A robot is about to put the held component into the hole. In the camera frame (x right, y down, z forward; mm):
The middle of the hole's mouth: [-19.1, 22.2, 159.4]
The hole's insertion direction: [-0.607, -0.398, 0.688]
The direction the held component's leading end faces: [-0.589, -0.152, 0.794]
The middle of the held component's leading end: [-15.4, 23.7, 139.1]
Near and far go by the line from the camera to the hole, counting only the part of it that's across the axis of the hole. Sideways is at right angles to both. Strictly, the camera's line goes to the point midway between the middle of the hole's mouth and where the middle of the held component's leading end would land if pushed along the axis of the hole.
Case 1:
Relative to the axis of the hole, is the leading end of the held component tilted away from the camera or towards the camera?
Away
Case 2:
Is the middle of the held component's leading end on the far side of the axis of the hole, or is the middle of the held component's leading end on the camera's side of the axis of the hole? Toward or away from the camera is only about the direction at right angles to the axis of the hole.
Camera's side
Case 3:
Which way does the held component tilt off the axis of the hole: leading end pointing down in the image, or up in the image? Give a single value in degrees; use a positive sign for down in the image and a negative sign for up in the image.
+8
